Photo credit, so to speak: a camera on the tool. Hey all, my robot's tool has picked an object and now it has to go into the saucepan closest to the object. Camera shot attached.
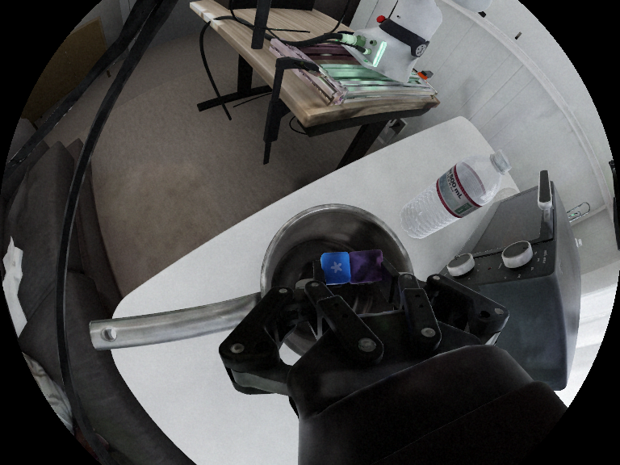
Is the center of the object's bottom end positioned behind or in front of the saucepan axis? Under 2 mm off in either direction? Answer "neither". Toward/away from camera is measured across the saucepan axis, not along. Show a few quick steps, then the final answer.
Leading end at [346, 271], saucepan at [349, 282]
Gap along the axis ≈ 8.4 mm
Pushed straight in, it lands at [343, 272]
Its miss has a component of 3.0 px toward the viewer
Scale that way ≈ 1.02 px/mm
Offset = 3.0 / 1.02 = 2.9 mm
=> In front

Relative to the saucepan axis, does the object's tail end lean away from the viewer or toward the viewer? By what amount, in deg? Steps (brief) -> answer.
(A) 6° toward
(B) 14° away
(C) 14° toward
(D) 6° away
Leading end at [346, 271]
30 mm back along its center line: [353, 265]
If it were straight, that would be at [362, 263]
The difference has a component of 8.6 px toward the viewer
At about 1.2 px/mm, that's 8.6 / 1.2 = 7.2 mm
Its tail end leans asin(7.2 / 30) = 14° that way, so its leading end points away from the viewer
=> C
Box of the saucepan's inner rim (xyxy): [266, 207, 412, 362]
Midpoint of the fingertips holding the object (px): [348, 269]
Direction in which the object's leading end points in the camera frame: [0.00, 0.30, 0.95]
